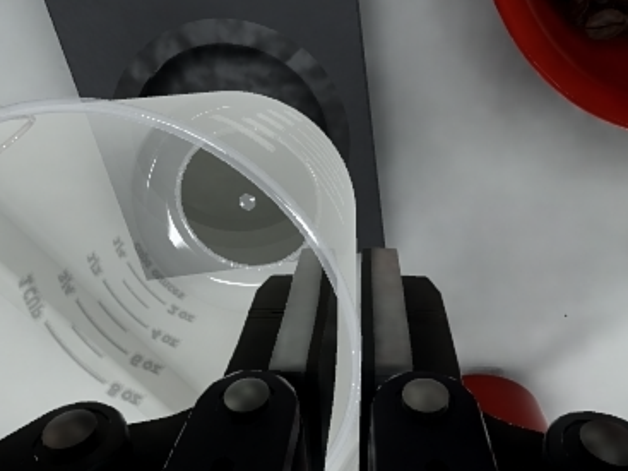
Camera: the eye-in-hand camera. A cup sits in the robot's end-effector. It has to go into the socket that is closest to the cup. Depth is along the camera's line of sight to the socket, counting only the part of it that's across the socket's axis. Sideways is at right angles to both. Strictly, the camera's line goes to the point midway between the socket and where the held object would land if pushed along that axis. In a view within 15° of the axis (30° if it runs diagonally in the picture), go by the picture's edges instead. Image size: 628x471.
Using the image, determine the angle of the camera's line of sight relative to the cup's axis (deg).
23.3°
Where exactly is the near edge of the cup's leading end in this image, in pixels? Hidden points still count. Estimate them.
(281, 116)
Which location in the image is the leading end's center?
(248, 201)
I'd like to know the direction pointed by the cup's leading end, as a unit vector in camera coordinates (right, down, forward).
[0.12, -0.36, 0.93]
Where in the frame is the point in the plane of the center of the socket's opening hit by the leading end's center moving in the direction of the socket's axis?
(261, 154)
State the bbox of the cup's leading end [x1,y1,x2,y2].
[160, 108, 339, 283]
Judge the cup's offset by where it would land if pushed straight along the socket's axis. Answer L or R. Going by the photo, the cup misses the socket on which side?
R
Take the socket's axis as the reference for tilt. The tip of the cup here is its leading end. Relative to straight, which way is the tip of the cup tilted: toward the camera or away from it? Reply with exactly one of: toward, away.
away
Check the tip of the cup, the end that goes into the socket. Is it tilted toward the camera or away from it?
Away from it
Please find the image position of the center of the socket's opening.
(231, 145)
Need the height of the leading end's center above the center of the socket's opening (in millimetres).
41.6 mm
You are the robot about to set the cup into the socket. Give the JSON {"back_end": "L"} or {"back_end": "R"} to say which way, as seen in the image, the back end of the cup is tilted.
{"back_end": "L"}
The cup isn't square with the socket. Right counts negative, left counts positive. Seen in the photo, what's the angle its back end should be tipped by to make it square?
-10.1°
